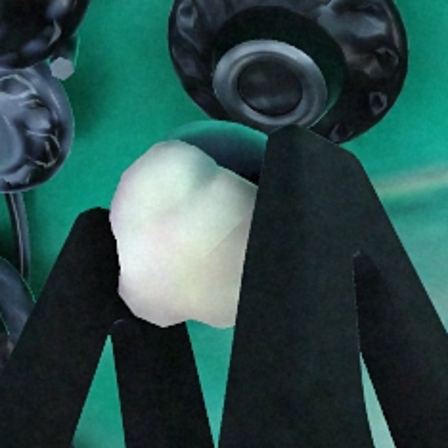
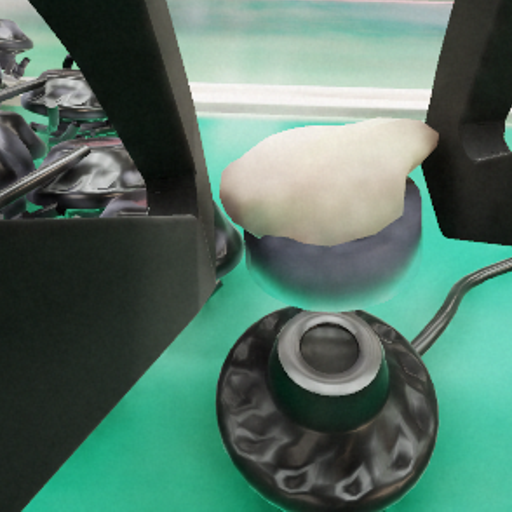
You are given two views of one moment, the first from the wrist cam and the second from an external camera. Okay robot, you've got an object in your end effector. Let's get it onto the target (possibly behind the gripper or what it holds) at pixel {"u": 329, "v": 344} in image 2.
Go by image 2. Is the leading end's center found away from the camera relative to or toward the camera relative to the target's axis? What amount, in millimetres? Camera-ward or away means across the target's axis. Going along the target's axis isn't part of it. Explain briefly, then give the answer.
Image 2: leading end at [332, 248], target at [329, 344]
Image 1: leading end at [233, 196], target at [268, 90]
Let g be the gap along the axis, d the offset away from image 2's camera, and s the offset to the right in image 2
s ≈ -0.9 mm
In image 2 it looks 12.8 mm out along the axis: 0.62 g + 0.78 d + 0.01 s = 12.8
In image 1 it looks 15.2 mm out along the axis: 0.59 g - 0.65 d - 0.48 s = 15.2
Solving: g = 23.0 mm, d = -1.9 mm
Answer: 1.9 mm toward
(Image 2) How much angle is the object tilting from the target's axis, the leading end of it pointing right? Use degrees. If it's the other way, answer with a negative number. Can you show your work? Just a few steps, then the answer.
Leading end at [332, 248]
10 mm back along its center line: [329, 187]
If it were straight, that would be at [336, 189]
The difference has a component of 7.4 px left
At about 7.53 px/mm, that's 7.4 / 7.53 = 1.0 mm
Its rear end leans asin(1.0 / 10) = 6° that way, so its leading end points right
Answer: 6
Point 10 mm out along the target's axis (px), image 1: [254, 128]
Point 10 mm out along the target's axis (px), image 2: [333, 303]
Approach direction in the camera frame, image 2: [-0.02, 0.87, 0.49]
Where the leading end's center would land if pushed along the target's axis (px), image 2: [323, 353]
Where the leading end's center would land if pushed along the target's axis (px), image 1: [267, 101]
